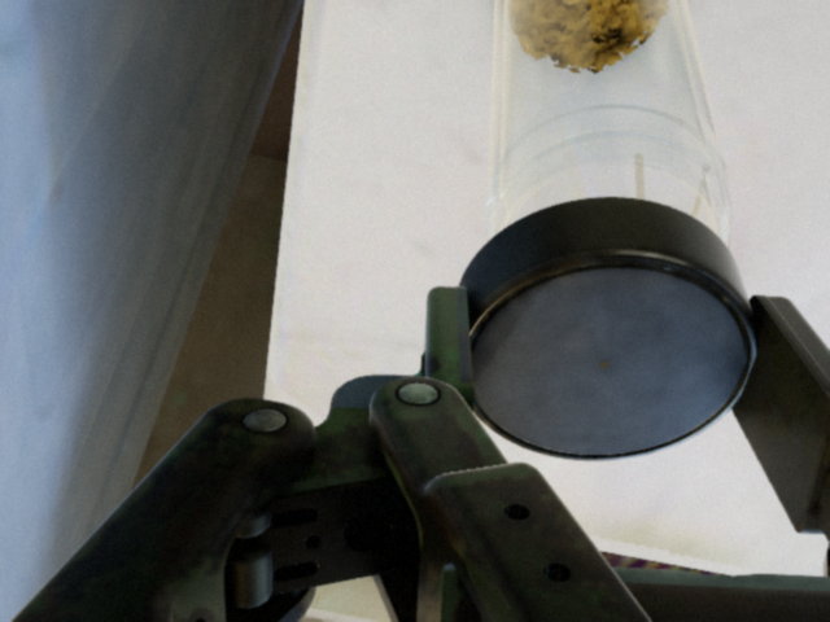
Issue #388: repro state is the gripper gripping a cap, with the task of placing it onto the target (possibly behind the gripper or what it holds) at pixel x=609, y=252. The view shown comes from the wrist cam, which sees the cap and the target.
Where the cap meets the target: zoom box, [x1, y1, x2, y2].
[410, 40, 830, 460]
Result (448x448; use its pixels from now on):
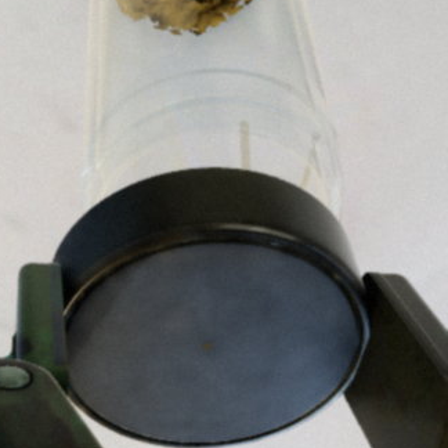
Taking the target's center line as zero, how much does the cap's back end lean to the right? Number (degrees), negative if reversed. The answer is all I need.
+3.9
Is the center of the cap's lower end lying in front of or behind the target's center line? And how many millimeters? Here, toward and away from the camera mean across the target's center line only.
2 mm in front
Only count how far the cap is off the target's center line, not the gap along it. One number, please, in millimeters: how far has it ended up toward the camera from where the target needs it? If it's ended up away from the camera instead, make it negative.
+2 mm
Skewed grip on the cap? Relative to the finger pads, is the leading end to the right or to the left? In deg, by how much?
0.3° right
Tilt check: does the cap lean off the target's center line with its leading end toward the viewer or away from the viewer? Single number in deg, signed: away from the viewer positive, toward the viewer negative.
+2.4
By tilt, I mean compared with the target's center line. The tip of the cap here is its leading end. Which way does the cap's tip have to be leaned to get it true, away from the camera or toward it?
Toward
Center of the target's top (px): (212, 226)
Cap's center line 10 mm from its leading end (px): (205, 331)
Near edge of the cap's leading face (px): (190, 166)
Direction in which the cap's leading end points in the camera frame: [0.03, -0.68, 0.73]
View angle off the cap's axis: 43.3°
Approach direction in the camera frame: [0.09, -0.71, 0.69]
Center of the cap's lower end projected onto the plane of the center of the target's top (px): (195, 219)
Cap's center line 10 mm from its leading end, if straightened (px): (200, 333)
